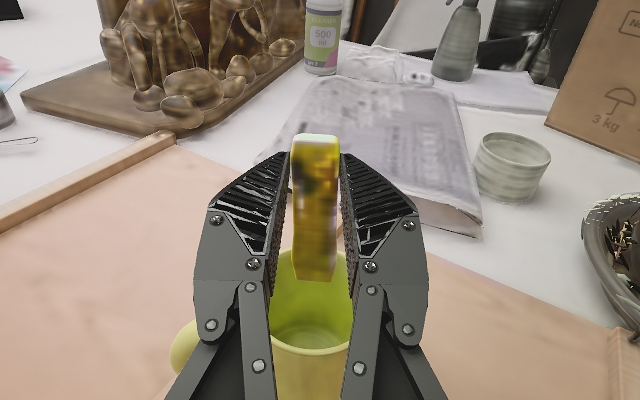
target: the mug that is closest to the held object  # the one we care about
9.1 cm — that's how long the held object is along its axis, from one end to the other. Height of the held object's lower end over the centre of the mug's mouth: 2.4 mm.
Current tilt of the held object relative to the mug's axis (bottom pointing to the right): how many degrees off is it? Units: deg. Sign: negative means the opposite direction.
+3.3

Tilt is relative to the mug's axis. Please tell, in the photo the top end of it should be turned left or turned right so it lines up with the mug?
right

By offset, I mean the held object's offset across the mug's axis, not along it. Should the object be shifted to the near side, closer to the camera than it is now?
Yes

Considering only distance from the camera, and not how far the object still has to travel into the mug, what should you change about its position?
Move it closer to the camera

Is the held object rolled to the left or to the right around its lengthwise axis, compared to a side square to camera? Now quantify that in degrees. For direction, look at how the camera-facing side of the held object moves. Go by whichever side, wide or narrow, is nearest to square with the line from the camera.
6.5° left

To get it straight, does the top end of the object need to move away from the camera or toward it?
Toward

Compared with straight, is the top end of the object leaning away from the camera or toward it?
Away

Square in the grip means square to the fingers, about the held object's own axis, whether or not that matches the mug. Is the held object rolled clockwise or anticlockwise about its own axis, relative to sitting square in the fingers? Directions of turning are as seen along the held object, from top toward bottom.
Clockwise
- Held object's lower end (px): (314, 277)
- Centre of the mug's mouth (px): (313, 291)
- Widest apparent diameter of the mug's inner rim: 124 px
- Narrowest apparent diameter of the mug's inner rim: 101 px
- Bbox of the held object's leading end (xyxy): [294, 270, 332, 284]
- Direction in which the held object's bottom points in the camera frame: [-0.01, 0.82, 0.57]
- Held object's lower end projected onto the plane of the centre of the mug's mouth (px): (313, 279)
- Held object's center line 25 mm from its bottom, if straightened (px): (316, 248)
